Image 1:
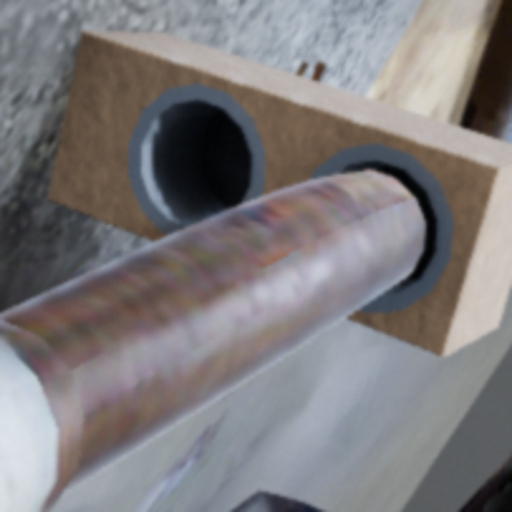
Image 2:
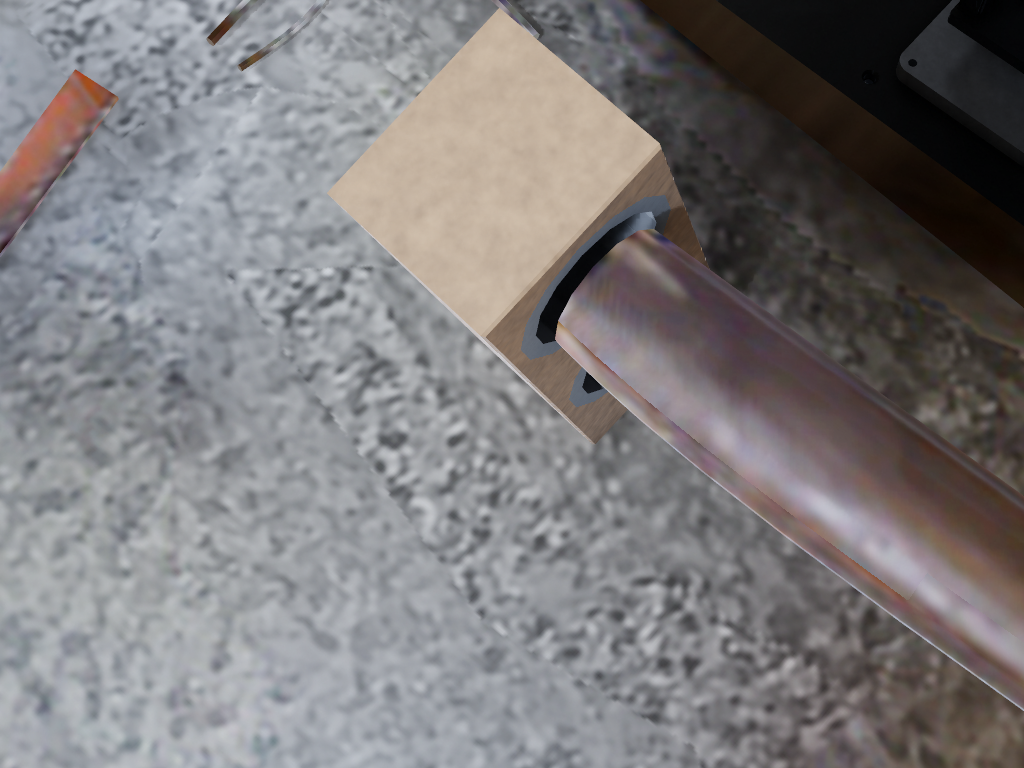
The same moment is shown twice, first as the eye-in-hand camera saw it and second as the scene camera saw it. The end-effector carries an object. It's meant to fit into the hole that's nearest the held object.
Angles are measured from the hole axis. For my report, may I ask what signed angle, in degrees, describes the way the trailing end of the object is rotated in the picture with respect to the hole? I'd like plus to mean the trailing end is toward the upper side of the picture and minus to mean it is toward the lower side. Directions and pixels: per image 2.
+3°

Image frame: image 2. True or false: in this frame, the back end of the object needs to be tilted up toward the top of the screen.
False

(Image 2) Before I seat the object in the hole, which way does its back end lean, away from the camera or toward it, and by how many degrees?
Toward the camera, by 2 degrees.

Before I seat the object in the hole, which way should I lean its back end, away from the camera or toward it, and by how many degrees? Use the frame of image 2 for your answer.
Away from the camera, by 2 degrees.

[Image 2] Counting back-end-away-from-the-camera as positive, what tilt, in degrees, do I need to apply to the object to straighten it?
2 degrees
